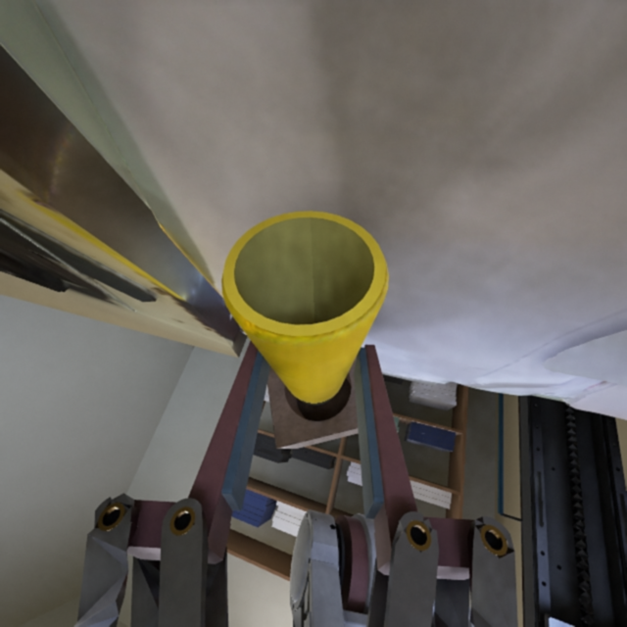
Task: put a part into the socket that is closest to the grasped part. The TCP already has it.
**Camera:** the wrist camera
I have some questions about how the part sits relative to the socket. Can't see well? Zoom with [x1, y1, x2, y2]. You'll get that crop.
[140, 180, 430, 470]
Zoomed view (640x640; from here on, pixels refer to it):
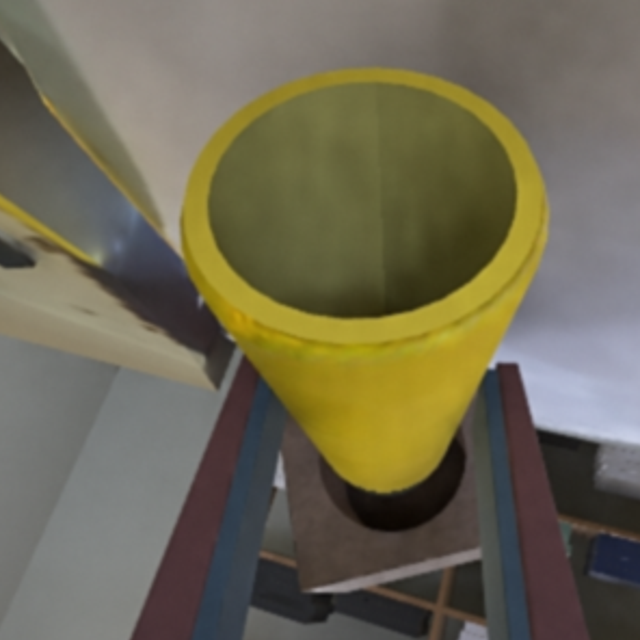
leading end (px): (386, 440)
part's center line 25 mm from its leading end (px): (383, 410)
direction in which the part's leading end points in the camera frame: [0.04, 0.52, 0.85]
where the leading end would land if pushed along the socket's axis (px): (388, 444)
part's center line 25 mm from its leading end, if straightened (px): (372, 419)
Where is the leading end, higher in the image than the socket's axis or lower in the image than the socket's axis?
higher
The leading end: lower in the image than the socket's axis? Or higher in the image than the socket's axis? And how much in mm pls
2.3 mm higher
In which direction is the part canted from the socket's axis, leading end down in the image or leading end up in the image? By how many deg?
5.7° down
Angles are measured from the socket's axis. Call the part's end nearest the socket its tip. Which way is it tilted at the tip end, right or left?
left
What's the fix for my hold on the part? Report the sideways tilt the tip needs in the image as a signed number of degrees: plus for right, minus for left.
6.4°
